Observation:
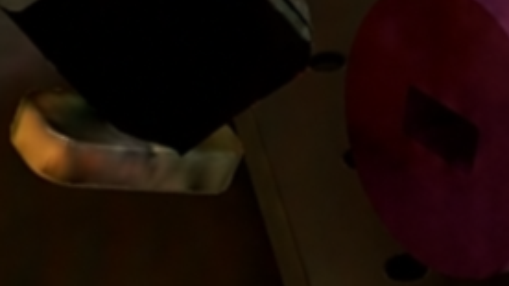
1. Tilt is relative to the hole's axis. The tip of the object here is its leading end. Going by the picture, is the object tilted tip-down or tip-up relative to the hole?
tip-down
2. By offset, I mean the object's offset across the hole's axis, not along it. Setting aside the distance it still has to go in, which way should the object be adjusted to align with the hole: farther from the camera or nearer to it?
Nearer
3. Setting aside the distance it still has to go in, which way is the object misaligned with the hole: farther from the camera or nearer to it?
Farther
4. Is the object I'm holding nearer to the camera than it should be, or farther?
It's farther than it should be.
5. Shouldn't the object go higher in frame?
No
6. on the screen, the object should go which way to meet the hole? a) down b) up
a
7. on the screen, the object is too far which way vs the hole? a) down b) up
b
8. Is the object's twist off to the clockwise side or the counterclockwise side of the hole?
clockwise
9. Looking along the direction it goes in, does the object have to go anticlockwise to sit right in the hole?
Yes
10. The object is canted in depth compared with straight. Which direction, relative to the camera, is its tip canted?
Away from the camera
